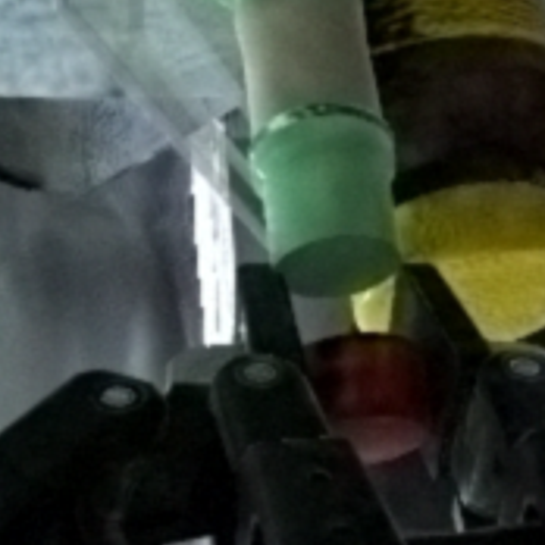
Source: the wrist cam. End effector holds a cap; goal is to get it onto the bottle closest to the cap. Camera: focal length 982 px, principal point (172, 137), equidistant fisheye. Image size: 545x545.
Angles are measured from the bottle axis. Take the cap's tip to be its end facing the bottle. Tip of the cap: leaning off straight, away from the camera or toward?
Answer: Away
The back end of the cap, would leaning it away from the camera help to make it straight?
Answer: Yes
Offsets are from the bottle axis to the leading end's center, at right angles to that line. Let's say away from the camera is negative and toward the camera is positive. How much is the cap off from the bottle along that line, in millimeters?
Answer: -2.1 mm
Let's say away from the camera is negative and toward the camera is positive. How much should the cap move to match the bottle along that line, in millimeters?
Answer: +2.1 mm
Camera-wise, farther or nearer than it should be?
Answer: Farther
